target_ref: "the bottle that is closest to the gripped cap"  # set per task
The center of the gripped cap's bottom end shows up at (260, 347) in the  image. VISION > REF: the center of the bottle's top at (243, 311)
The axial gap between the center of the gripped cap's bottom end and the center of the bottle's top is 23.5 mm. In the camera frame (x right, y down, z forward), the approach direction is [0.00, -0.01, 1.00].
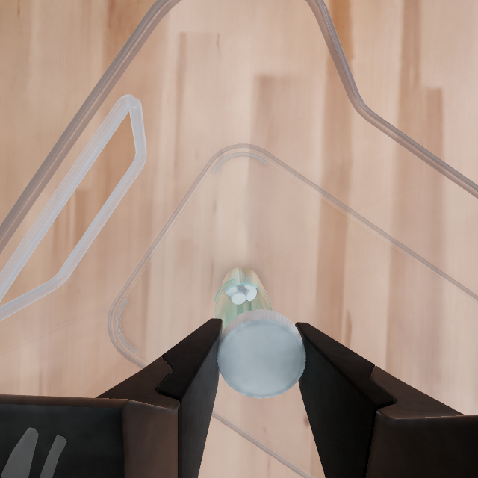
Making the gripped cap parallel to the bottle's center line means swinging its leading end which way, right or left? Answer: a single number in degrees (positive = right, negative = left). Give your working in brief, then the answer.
Leading end at (260, 347)
10 mm back along its center line: (262, 367)
If it were straight, that would be at (263, 361)
The difference has a component of 1.3 px left
At about 3.56 px/mm, that's 1.3 / 3.56 = 0.4 mm
Its rear end leans asin(0.4 / 10) = 2° that way, so its leading end points right
=> -2
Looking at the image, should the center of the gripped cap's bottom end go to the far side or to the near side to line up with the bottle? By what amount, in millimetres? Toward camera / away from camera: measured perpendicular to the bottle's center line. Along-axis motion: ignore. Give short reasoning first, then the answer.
Leading end at (260, 347), bottle at (243, 311)
Gap along the axis ≈ 23.5 mm
Pushed straight on, it lands at (255, 325)
Its miss has a component of 15.4 px to the far side
Scale that way ≈ 2.54 px/mm
Offset = 15.4 / 2.54 = 6.1 mm
=> near side, 6.1 mm
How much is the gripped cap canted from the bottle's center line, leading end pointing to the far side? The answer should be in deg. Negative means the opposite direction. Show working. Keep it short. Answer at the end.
If it were straight, the gripped cap would be seen about 21° from end-on
It's seen about 32° from end-on
Its rear end leans 32 - 21 = 11° to the far side, so its leading end points to the near side
=> -11
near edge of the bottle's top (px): (239, 282)
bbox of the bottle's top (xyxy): [214, 282, 272, 340]
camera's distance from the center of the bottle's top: 12.1 cm
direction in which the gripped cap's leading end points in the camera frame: [0.01, -0.20, 0.98]
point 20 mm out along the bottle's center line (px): (244, 327)
